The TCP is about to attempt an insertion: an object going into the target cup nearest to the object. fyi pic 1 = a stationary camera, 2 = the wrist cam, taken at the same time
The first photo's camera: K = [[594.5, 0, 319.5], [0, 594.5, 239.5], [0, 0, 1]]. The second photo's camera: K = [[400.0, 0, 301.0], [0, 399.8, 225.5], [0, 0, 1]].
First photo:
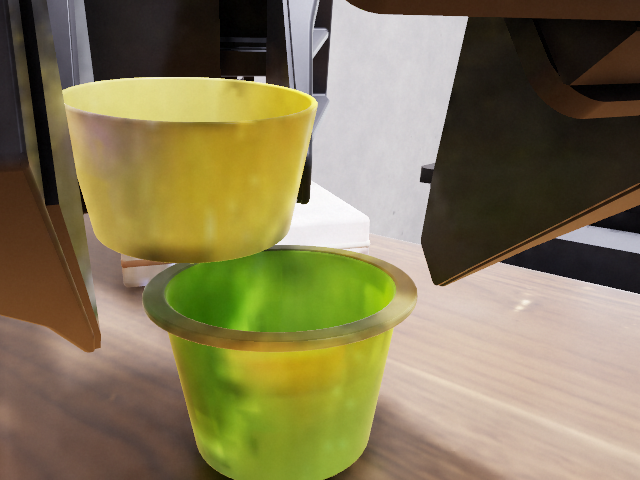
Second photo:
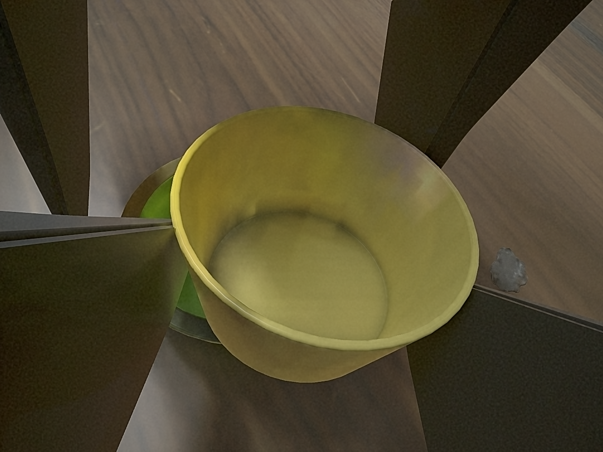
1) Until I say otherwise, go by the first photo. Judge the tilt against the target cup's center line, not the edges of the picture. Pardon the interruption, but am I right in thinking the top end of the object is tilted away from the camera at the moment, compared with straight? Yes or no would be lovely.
No
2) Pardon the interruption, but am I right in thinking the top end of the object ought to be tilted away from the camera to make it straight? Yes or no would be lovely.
Yes
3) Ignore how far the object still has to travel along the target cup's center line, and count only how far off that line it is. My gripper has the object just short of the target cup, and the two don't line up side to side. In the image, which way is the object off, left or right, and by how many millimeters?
Left, 18.1 mm
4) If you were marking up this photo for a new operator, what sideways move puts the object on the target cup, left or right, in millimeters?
Right, 18.1 mm
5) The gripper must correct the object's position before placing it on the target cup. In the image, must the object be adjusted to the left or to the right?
To the right
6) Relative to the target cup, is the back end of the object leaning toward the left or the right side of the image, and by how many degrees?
Toward the right side, 2 degrees
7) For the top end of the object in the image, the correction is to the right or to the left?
left
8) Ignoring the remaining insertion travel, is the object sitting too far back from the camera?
Yes.
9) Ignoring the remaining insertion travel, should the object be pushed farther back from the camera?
No.
